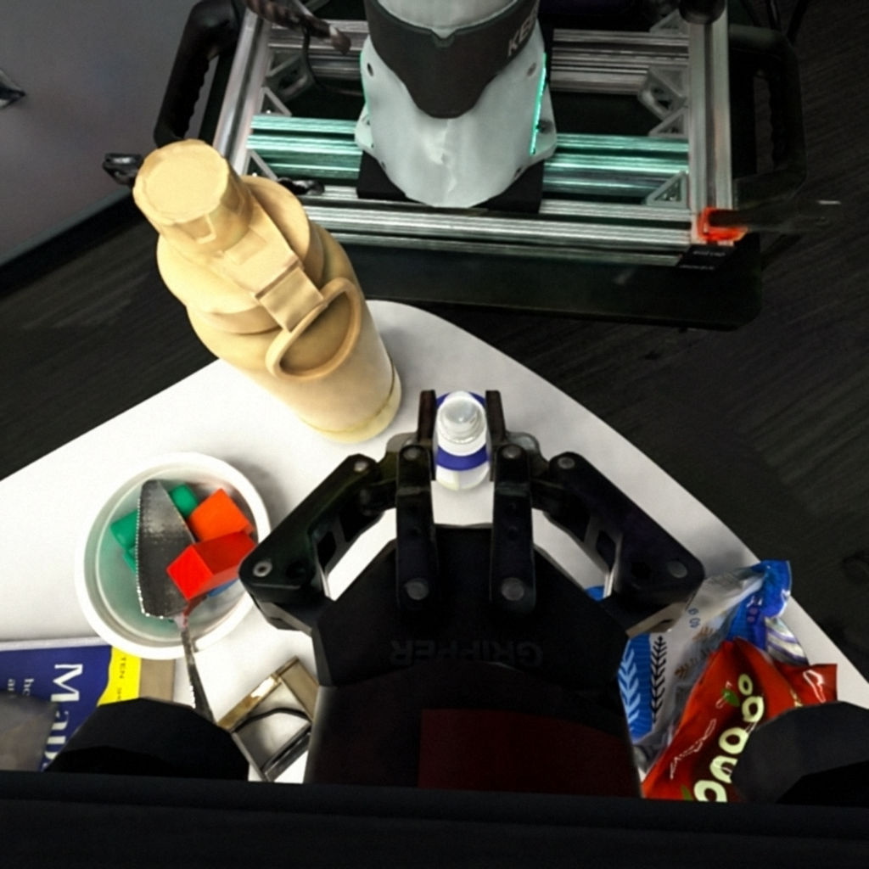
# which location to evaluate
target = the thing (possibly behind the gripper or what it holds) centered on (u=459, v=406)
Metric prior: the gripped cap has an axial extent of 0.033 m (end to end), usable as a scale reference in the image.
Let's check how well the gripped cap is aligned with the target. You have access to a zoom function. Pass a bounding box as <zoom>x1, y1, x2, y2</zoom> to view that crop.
<zoom>390, 350, 530, 490</zoom>
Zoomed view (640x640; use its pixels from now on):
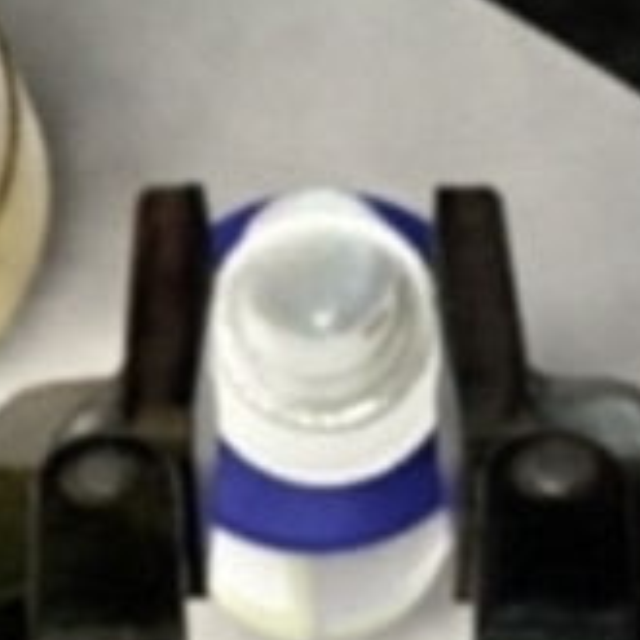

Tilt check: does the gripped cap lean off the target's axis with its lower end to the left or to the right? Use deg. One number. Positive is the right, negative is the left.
0.5

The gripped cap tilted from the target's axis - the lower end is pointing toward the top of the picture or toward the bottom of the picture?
up

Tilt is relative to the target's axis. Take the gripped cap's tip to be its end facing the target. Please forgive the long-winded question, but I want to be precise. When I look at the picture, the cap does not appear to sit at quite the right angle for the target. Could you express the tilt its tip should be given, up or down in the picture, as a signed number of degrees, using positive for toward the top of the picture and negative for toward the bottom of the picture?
-7.4°

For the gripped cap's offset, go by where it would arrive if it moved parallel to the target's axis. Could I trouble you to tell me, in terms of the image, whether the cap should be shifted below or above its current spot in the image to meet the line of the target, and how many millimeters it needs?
Above, 11.6 mm

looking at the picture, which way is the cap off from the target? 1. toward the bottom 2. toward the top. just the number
1

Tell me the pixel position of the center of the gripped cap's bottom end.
(323, 355)

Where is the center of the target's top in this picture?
(317, 261)

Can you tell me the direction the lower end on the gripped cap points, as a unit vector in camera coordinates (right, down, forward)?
[0.06, 0.09, 0.99]

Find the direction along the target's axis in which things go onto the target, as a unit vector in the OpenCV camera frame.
[0.05, 0.21, 0.98]

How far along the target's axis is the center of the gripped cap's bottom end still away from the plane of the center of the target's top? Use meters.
0.0042 m

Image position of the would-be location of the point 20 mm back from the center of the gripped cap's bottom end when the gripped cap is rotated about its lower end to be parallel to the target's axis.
(324, 308)

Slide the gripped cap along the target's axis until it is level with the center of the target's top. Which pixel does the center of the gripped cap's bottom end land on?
(323, 364)

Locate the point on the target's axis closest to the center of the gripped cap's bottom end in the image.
(318, 251)
